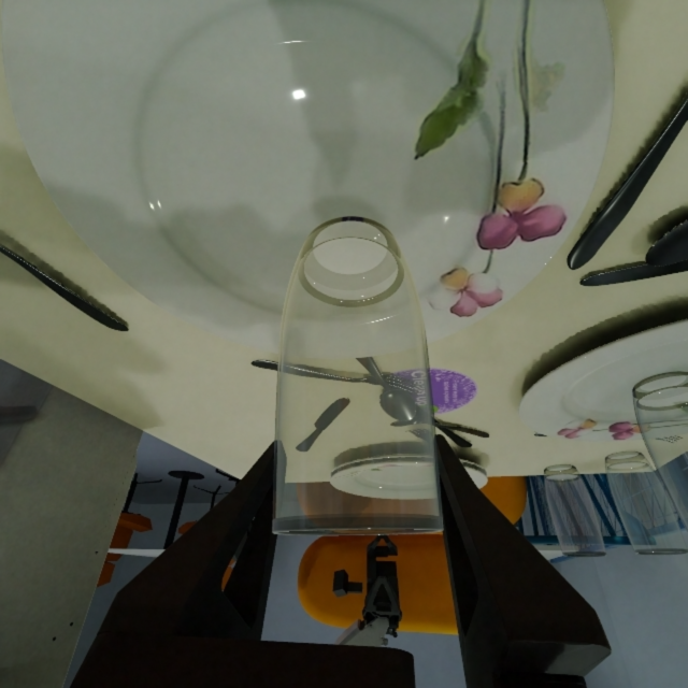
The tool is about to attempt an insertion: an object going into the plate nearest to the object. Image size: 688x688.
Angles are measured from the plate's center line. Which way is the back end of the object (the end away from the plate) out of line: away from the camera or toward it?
Away from the camera
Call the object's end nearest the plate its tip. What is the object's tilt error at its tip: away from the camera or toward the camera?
The tip is off by 4.0° toward the camera.
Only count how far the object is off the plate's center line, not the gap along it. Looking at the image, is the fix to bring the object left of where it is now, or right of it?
The fix is to bring it left.
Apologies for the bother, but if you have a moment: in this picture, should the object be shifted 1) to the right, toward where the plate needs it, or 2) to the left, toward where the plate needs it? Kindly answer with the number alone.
2
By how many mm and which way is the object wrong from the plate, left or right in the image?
18.6 mm right
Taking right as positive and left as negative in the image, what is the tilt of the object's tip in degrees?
-2.5°
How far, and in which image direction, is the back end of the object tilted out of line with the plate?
2.5° to the right
